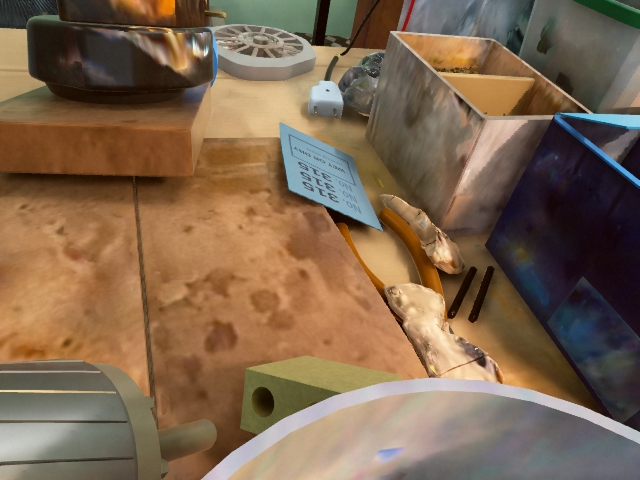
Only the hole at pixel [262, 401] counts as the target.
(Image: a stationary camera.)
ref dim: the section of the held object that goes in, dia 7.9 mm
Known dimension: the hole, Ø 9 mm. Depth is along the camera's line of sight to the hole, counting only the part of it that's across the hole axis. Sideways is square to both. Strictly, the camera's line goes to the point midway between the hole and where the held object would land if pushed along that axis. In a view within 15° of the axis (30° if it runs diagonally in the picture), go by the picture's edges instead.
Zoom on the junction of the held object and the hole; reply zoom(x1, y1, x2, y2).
zoom(80, 230, 330, 480)
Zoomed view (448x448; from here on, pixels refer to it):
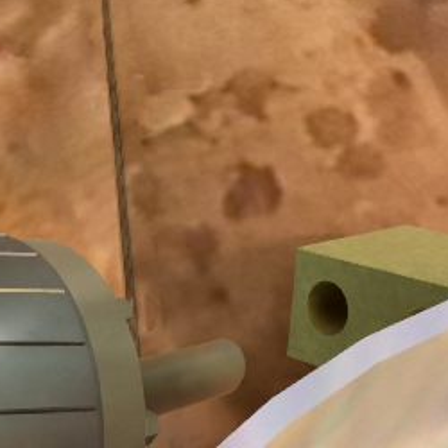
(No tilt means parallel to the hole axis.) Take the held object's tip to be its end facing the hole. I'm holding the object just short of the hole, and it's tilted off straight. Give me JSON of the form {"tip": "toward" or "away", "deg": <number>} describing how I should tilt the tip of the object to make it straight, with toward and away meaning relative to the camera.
{"tip": "toward", "deg": 3}
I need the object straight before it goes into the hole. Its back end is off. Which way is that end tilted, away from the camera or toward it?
Toward the camera.
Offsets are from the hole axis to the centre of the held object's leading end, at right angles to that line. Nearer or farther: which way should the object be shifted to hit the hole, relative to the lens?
Nearer
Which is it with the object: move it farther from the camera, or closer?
Move it closer to the camera, 6 mm.
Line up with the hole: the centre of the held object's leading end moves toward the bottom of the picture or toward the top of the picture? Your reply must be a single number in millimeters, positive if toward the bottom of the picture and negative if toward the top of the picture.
-4
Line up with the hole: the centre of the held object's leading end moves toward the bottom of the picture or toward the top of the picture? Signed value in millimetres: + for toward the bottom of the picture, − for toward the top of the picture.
-4
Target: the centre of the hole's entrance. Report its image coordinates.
(327, 308)
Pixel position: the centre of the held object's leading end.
(229, 364)
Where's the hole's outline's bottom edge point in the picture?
(334, 335)
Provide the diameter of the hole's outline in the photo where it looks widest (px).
56 px
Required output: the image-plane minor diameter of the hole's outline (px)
40 px
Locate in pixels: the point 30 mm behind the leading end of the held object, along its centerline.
(54, 412)
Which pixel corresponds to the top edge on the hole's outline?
(320, 281)
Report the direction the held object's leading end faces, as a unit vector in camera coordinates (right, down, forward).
[0.51, 0.17, 0.85]
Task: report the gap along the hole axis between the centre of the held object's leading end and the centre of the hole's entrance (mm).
18 mm
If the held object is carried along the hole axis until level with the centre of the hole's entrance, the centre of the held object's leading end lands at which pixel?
(307, 337)
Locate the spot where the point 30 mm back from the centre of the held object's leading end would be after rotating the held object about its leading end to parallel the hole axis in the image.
(48, 428)
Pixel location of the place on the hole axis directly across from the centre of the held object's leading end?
(250, 332)
